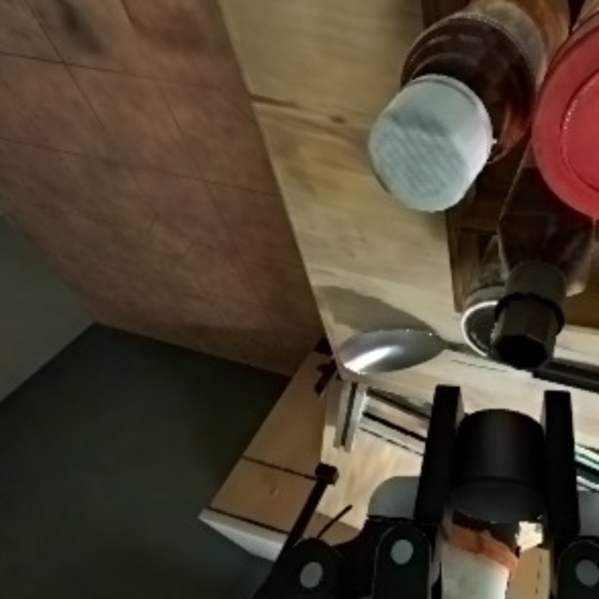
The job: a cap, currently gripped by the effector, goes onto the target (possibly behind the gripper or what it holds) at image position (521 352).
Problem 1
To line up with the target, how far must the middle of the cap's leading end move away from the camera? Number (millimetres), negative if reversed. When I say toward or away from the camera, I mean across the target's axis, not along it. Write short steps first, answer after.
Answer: Leading end at (501, 434), target at (521, 352)
Gap along the axis ≈ 32.2 mm
Pushed straight on, it lands at (521, 351)
Its miss has a component of 0.7 px towards the camera
Scale that way ≈ 1.8 px/mm
Offset = 0.7 / 1.8 = 0.4 mm
So: 0.4
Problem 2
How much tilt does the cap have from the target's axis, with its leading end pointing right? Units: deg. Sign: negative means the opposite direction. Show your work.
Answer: Leading end at (501, 434)
20 mm back along its center line: (497, 502)
If it were straight, that would be at (484, 502)
The difference has a component of 12.0 px right
At about 3.89 px/mm, that's 12.0 / 3.89 = 3.1 mm
Its back end leans asin(3.1 / 20) = 9° that way, so its leading end points left
So: -9
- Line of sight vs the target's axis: 52 degrees
